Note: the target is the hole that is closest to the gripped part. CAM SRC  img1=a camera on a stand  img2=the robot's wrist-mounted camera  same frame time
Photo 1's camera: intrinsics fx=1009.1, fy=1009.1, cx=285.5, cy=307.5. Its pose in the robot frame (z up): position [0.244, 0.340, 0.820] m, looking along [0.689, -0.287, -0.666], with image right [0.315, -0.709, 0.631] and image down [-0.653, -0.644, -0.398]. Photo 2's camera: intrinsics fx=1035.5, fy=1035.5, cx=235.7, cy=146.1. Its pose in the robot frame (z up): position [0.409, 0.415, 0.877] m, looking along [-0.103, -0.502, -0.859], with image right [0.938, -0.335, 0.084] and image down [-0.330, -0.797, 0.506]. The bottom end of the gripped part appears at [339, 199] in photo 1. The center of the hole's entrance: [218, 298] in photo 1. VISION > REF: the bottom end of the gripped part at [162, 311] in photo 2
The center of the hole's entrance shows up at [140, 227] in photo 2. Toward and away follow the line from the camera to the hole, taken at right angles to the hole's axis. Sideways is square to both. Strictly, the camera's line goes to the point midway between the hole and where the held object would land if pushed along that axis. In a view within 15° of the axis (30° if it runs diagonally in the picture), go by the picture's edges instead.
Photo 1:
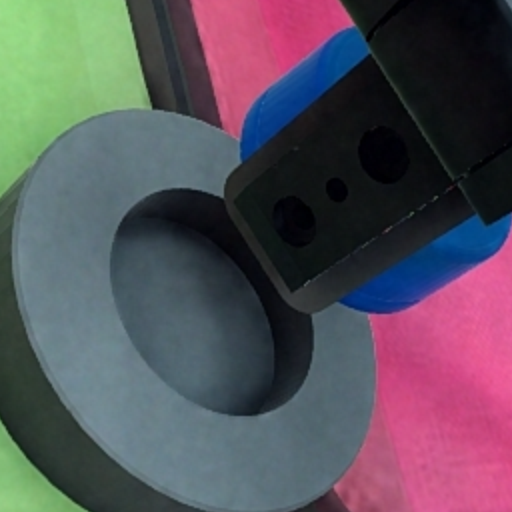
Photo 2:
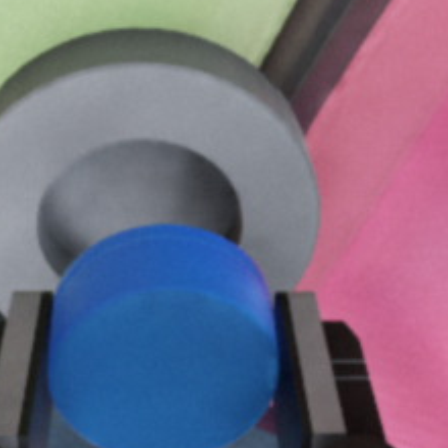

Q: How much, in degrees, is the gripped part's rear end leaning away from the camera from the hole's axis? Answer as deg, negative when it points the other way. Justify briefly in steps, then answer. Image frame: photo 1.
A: If it were straight, the gripped part would be seen about 54° from end-on
It's seen about 54° from end-on
Its rear end leans 54 - 54 = 0°
Answer: 0
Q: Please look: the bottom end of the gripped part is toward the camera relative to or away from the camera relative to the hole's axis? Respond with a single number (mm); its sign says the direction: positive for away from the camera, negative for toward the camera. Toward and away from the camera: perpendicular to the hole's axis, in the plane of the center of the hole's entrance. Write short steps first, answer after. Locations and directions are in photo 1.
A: Photo 1: leading end at [339, 199], hole at [218, 298]
Photo 2: leading end at [162, 311], hole at [140, 227]
Let g be the gap along the axis, d the offset away from photo 1's camera, and s the offset downward in photo 1
s ≈ -2.0 mm
In photo 1 it looks 24.4 mm out along the axis: 0.71 g + 0.7 d + 0.01 s = 24.4
In photo 2 it looks 3.9 mm across the axis (right is positive): 1.0 d + 0.06 s = 3.9
Solving: g = 30.4 mm, d = 4.0 mm
Answer: 4.0
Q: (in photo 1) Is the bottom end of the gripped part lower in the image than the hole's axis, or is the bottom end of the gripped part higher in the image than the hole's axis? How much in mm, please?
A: Higher, 2.0 mm
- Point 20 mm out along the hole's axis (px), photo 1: [291, 248]
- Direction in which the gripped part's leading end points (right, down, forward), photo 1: [-0.62, 0.40, 0.67]
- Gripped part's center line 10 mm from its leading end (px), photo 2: [163, 347]
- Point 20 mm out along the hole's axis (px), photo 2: [141, 286]
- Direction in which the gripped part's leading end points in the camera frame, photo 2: [-0.08, -0.50, 0.86]
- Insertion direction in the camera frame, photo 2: [-0.08, -0.51, 0.86]
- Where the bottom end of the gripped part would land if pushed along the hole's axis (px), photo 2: [159, 218]
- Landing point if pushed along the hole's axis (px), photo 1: [225, 280]
